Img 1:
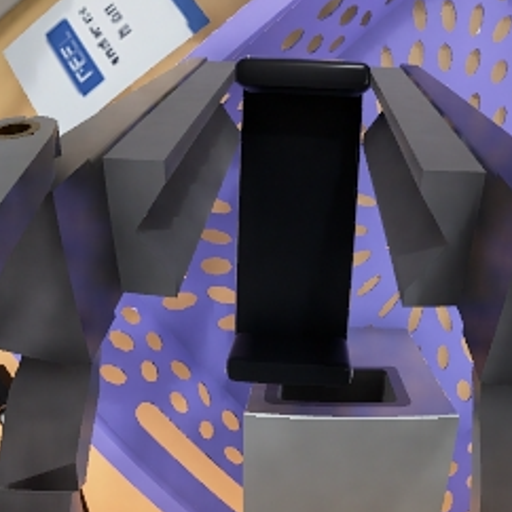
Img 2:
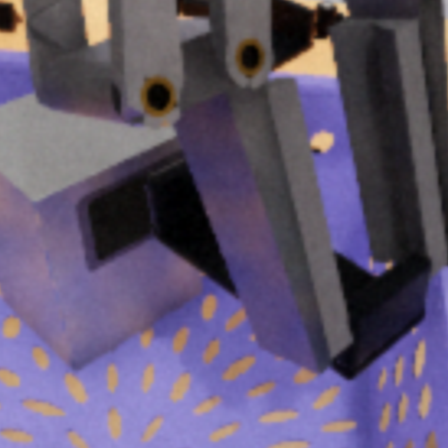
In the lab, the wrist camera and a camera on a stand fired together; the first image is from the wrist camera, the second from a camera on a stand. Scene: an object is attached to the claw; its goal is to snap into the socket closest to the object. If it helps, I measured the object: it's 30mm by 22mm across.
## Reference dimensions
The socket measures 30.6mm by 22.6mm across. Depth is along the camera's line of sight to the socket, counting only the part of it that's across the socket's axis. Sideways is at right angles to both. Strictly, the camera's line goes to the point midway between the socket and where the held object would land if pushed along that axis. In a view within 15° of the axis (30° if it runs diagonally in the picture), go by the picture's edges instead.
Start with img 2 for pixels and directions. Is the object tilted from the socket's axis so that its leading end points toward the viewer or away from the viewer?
Away
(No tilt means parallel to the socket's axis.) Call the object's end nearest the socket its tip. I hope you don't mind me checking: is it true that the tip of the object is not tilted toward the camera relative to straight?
Yes
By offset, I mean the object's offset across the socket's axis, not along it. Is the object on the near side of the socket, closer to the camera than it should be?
No
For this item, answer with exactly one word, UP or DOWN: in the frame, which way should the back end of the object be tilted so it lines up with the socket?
DOWN
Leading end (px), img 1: (289, 367)
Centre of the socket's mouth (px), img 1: (336, 384)
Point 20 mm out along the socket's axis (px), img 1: (340, 316)
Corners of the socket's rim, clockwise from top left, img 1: (281, 366), (385, 369), (398, 402), (277, 400)
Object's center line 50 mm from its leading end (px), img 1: (298, 174)
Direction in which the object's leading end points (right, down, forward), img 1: [-0.05, 1.00, 0.03]
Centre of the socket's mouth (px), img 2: (138, 210)
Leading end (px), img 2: (189, 186)
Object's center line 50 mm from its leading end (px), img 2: (315, 269)
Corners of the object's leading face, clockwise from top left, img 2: (141, 176), (226, 134), (231, 194), (152, 238)
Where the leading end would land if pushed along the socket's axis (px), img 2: (172, 173)
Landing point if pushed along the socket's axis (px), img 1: (288, 393)
